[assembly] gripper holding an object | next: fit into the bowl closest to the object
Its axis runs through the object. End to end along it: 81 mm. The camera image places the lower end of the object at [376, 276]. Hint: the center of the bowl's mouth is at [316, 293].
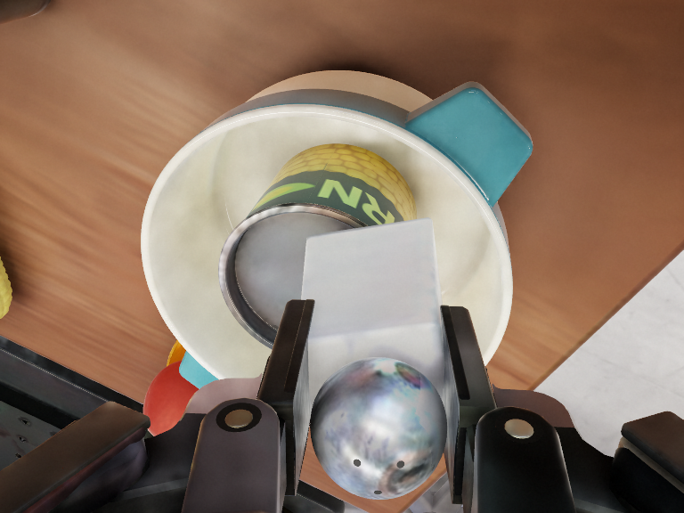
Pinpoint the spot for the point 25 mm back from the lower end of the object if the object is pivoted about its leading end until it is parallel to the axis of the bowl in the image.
[363, 329]

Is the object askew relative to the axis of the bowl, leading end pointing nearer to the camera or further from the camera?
further

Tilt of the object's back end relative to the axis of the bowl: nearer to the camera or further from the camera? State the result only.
nearer

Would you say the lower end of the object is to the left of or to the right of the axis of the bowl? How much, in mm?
16.4 mm right

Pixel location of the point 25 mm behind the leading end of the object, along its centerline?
[377, 316]

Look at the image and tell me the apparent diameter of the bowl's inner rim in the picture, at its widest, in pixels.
365

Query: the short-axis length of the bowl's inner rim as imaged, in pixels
291

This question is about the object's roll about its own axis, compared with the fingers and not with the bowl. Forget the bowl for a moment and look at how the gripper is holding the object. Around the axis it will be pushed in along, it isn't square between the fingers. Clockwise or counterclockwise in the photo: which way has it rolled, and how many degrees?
counterclockwise, 11 degrees

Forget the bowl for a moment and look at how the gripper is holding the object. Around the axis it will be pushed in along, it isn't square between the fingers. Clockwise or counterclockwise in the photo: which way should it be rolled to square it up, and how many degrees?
clockwise, 11 degrees

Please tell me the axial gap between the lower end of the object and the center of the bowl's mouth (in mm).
8.5

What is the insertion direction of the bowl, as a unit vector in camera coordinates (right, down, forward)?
[0.19, -0.52, 0.83]

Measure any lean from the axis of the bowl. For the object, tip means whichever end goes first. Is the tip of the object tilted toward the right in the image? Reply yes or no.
no

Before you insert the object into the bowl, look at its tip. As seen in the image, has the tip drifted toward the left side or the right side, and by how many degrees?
The left side, 5 degrees

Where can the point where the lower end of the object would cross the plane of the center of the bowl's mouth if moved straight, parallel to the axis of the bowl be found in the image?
[380, 261]

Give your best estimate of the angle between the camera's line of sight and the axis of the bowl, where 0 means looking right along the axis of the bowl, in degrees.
38

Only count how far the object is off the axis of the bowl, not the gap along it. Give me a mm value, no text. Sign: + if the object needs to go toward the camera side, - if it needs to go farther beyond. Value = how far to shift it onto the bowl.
-19.6

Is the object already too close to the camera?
Yes
